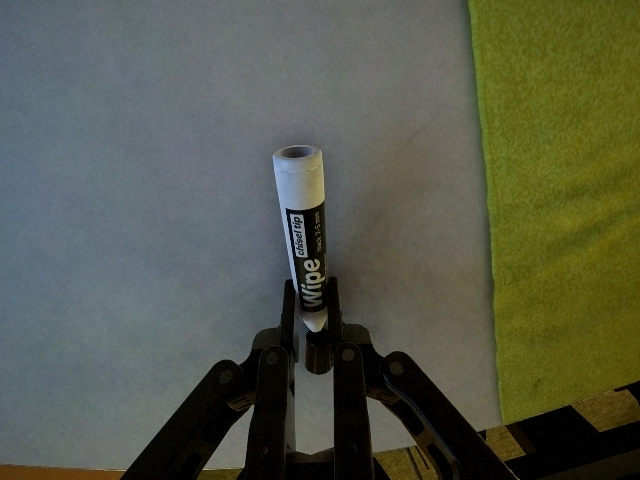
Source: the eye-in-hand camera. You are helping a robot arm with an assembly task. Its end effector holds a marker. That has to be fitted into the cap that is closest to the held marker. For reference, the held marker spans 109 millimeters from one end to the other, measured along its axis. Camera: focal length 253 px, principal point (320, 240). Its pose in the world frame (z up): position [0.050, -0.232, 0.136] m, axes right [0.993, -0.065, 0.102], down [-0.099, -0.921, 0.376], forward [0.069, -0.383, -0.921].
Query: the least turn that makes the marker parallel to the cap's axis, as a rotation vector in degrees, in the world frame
[-15, 1, -4]
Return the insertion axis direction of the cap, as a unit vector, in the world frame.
[-0.06, -1.00, 0.00]
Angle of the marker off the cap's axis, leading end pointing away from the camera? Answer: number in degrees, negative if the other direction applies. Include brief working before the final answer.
If it were straight, the marker would be seen about 49° from end-on
It's seen about 34° from end-on
Its tail end leans 49 - 34 = 15° nearer to the camera, so its leading end points further from the camera
So: 15
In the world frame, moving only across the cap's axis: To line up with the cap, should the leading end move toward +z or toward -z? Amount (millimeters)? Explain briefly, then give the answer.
Move to the right ≈ 1.7 mm, along [0.99, -0.06, 0.08]
Move further from the camera ≈ -0.1 mm, along [0.08, -0.01, -1.00]
z: 1.7 × 0.08 + -0.1 × -1.0 = 0.2 mm
So: +z, 0.2 mm
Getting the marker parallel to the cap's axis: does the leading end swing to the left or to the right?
left
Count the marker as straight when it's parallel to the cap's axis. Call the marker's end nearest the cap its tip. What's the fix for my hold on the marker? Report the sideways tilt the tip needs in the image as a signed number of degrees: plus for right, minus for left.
-3°
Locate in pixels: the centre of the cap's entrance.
(318, 336)
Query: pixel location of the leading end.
(315, 326)
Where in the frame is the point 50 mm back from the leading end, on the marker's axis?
(309, 268)
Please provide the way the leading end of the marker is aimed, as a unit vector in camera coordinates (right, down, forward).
[0.05, 0.80, 0.60]
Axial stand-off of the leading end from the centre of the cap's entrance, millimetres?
7.6 mm
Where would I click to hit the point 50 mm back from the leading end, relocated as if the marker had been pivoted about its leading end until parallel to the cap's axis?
(314, 254)
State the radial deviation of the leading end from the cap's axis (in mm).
1.7 mm
